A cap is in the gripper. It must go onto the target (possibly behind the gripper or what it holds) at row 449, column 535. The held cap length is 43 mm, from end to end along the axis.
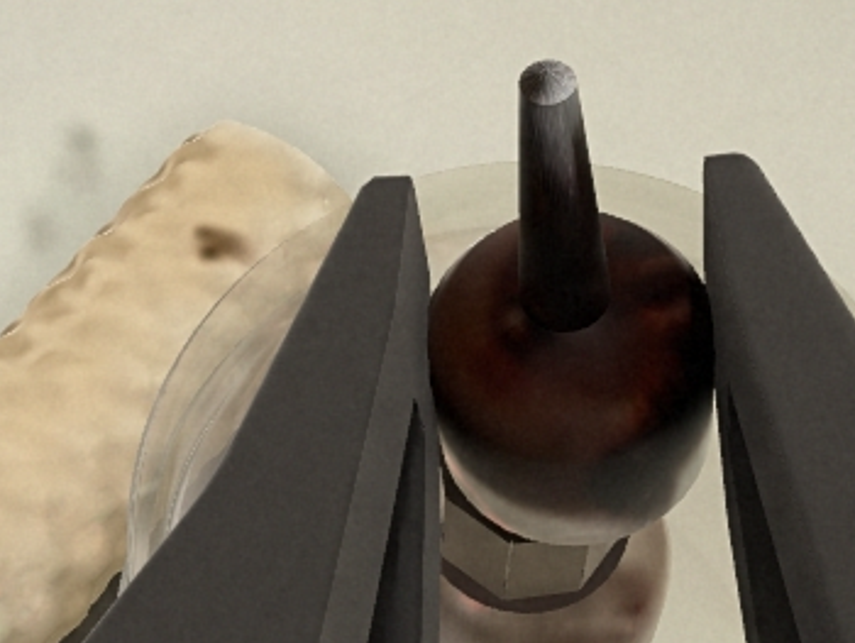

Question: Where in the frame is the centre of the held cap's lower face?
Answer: (576, 424)
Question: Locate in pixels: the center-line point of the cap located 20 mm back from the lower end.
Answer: (564, 285)
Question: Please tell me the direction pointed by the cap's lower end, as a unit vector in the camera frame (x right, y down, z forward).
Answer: [0.07, 0.63, 0.77]
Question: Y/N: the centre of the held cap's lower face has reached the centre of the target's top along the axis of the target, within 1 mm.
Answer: No
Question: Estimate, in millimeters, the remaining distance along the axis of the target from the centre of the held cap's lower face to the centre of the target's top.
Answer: 4.4 mm
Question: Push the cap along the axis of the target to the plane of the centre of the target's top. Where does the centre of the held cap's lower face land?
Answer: (571, 452)
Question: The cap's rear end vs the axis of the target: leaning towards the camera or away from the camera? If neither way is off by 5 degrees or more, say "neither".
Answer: neither
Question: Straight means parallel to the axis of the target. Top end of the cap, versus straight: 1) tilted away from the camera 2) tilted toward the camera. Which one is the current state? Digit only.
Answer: 2
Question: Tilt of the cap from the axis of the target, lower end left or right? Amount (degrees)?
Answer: 7 degrees right
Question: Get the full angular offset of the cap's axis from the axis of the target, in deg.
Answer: 7
